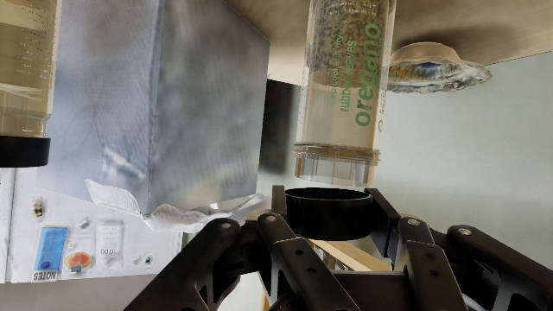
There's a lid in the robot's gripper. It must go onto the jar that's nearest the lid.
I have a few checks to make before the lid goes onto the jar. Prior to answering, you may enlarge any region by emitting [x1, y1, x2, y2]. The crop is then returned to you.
[230, 120, 410, 300]
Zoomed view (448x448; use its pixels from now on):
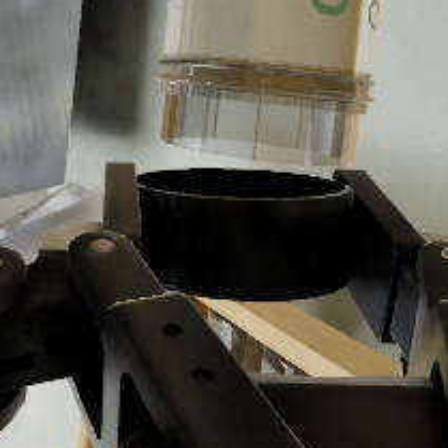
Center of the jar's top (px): [254, 151]
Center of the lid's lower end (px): [236, 181]
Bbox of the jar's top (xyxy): [161, 137, 353, 167]
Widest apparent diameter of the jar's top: 194 px
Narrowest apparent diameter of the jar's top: 17 px
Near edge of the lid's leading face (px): [233, 199]
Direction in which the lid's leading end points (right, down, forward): [0.01, -1.00, -0.01]
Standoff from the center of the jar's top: 7 mm
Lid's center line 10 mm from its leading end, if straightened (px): [231, 225]
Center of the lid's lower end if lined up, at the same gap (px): [251, 181]
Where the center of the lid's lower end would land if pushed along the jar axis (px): [240, 150]
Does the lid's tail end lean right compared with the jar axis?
Yes
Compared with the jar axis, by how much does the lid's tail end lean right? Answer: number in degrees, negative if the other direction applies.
5
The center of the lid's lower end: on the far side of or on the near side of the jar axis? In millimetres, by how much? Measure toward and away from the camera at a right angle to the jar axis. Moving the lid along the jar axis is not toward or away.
Hard to tell from this view: somewhere between 8 mm to the near side and 15 mm to the far side. A closer look or another angle would help.
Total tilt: 5°
